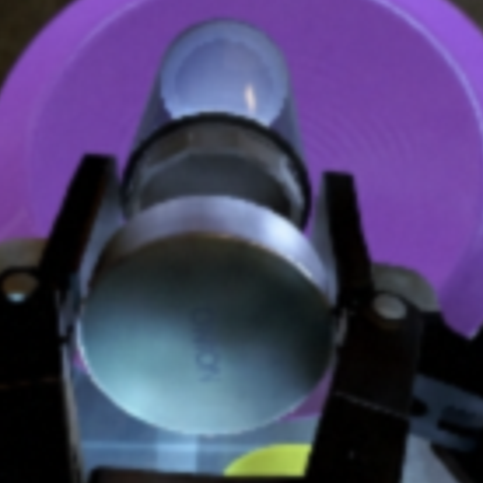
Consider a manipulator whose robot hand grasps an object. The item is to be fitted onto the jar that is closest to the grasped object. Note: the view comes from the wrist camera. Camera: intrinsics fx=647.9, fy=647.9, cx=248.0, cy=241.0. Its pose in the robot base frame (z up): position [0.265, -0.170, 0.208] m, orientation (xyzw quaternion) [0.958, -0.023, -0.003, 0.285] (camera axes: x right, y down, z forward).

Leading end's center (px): (209, 301)
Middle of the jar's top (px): (214, 227)
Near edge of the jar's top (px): (219, 146)
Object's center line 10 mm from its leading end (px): (207, 335)
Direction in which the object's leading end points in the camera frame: [-0.01, -0.50, 0.87]
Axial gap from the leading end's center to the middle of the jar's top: 22.3 mm
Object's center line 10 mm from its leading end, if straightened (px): (207, 337)
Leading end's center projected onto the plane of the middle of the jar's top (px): (214, 236)
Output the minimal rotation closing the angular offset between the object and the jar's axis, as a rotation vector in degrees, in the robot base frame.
[3, 0, 0]
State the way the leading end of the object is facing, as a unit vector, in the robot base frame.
[0.00, -0.05, -1.00]
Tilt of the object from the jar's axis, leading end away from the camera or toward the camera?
Away
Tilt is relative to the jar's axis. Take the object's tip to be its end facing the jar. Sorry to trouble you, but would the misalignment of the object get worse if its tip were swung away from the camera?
Yes
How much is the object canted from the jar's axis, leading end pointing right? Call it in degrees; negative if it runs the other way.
0
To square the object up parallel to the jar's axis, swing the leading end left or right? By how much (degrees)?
0 degrees
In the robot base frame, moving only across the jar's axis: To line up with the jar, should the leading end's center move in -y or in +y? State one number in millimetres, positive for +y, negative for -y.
+2.2
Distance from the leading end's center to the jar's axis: 2.2 mm
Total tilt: 3 degrees
